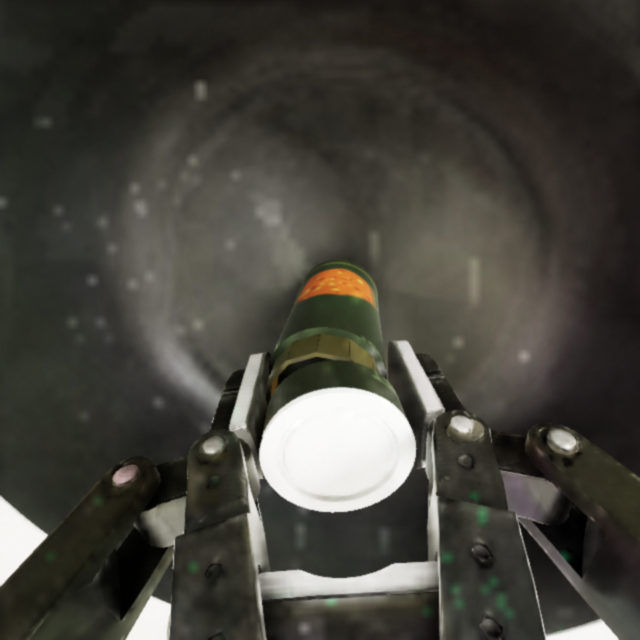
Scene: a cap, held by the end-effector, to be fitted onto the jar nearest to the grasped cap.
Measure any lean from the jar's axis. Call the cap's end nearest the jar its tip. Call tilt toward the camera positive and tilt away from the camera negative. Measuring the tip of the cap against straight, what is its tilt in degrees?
-5.8°

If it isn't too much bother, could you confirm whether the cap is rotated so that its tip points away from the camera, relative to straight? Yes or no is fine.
Yes

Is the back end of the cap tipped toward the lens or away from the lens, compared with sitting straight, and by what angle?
Toward the lens, 5.8°

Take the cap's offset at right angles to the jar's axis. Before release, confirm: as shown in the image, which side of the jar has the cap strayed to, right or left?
Right

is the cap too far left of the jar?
no

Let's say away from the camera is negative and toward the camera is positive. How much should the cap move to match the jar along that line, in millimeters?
+1.9 mm

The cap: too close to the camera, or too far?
Too far

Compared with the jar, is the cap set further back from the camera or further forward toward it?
Further back

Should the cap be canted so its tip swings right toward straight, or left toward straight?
Right

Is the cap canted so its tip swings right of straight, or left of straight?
Left
